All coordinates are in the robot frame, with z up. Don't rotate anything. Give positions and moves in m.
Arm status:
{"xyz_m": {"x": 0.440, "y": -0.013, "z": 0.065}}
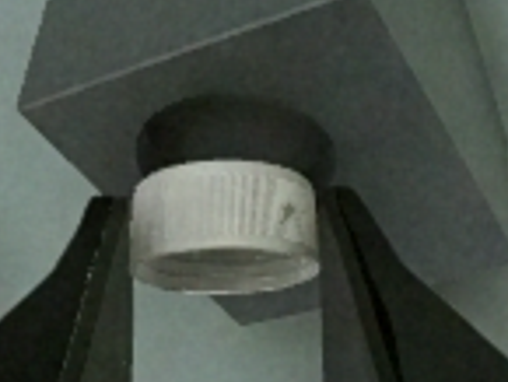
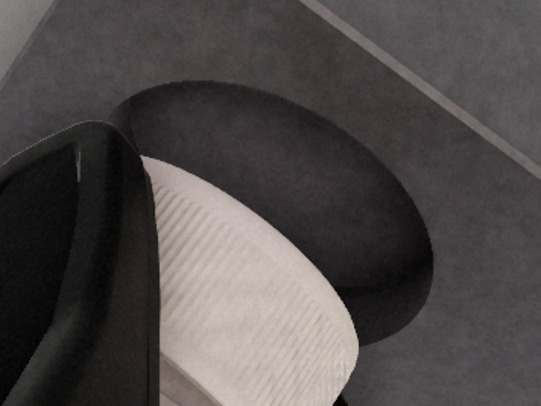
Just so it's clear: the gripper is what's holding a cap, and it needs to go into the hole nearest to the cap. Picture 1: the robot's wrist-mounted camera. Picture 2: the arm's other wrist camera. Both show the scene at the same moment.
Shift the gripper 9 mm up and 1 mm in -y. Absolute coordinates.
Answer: {"x": 0.440, "y": -0.014, "z": 0.074}
